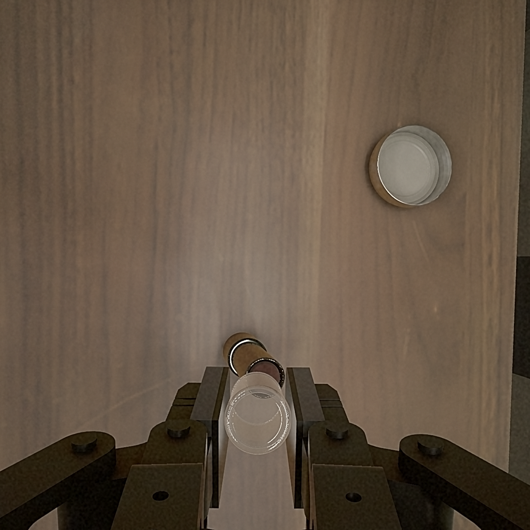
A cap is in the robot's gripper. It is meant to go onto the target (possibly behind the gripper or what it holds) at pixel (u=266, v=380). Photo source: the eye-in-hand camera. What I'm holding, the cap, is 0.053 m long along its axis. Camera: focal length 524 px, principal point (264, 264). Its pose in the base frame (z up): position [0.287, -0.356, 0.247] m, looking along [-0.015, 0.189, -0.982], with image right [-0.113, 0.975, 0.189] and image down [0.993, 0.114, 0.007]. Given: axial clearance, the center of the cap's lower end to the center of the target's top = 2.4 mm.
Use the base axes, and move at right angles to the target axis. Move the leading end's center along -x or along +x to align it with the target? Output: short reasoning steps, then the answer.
Move right ≈ 4.1 mm, along [-0.12, 0.99, 0.00]
Move down in the image ≈ -5.6 mm, along [0.99, 0.12, 0.00]
x: 4.1 × -0.12 + -5.6 × 0.99 = -6.0 mm
=> -x
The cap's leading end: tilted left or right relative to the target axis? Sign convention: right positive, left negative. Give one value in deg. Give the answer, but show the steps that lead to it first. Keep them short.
Leading end at (256, 397)
50 mm back along its center line: (257, 418)
If it were straight, that would be at (290, 447)
The difference has a component of 31.4 px left
At about 3.79 px/mm, that's 31.4 / 3.79 = 8.3 mm
Its tail end leans asin(8.3 / 50) = 10° that way, so its leading end points right
=> 10
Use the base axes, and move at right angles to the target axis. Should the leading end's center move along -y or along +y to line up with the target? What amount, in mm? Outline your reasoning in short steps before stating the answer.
Move right ≈ 4.1 mm, along [-0.12, 0.99, 0.00]
Move down in the image ≈ -5.6 mm, along [0.99, 0.12, 0.00]
y: 4.1 × 0.99 + -5.6 × 0.12 = 3.4 mm
=> +y, 3.4 mm
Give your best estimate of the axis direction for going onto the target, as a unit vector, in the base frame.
[0.00, 0.00, -1.00]
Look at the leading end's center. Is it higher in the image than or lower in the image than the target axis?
lower
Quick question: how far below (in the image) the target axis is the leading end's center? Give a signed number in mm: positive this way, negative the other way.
5.6
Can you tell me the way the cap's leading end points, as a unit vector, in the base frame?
[0.13, 0.18, -0.97]
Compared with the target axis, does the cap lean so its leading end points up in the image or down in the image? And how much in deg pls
down, 9 degrees
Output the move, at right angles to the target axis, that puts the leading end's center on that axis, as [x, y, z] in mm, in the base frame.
[-6.0, 3.4, 0.0]
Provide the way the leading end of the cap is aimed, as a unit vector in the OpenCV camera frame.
[-0.02, 0.14, 0.99]
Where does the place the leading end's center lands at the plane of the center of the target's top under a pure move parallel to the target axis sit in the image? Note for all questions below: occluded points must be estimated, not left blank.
(255, 396)
